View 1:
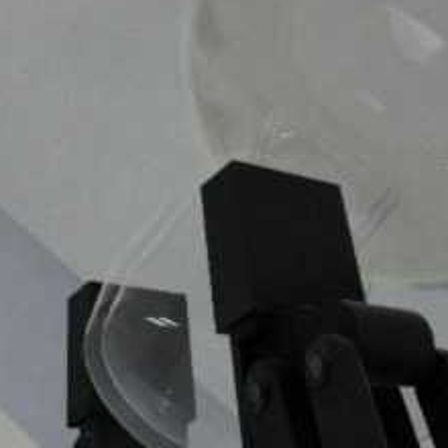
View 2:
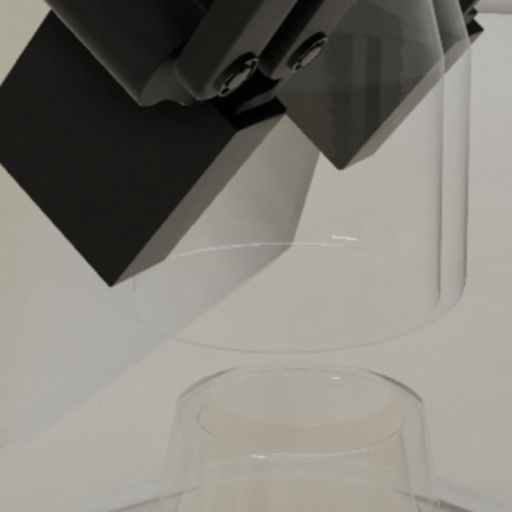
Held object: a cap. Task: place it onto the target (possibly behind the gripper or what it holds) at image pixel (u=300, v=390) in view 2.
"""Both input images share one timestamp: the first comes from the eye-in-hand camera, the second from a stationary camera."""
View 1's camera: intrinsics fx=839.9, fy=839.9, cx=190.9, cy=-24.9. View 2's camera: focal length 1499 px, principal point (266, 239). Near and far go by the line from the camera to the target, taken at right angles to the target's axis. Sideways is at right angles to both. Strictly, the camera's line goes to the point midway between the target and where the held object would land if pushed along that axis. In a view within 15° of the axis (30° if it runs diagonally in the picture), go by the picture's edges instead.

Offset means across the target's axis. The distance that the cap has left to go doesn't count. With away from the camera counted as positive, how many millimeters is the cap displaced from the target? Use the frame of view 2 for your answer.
-2 mm
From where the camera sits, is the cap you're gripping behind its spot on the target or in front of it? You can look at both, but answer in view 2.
In front
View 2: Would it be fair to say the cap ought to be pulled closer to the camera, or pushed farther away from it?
pushed
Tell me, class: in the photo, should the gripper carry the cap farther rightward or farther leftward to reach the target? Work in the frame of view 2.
It should carry it farther rightward.
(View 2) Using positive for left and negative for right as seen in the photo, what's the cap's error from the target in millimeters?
+1 mm
